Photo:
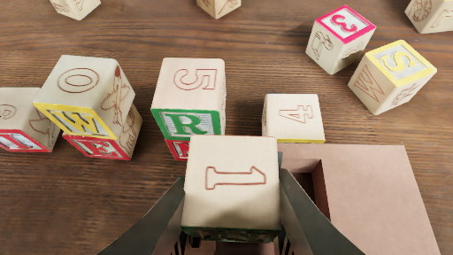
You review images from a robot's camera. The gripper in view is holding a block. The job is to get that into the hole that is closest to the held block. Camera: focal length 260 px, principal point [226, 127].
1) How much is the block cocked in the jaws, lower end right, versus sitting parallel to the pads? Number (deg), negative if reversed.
0
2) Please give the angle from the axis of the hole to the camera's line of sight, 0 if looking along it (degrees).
18°
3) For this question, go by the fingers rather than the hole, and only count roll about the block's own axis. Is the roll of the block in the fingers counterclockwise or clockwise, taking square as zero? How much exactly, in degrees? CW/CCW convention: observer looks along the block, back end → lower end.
clockwise, 3°
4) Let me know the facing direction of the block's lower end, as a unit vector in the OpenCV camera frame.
[0.03, 0.50, 0.87]
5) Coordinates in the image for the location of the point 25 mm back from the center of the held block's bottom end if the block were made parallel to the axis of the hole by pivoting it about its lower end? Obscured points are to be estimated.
[231, 182]
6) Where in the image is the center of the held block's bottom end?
[232, 201]
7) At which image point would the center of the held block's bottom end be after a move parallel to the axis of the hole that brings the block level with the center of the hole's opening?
[232, 204]
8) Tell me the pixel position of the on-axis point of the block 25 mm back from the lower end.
[231, 182]
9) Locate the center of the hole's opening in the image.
[285, 197]
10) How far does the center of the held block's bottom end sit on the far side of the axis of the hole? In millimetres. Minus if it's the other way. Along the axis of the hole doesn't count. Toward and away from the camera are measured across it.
-10
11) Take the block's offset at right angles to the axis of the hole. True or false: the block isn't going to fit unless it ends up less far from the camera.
False
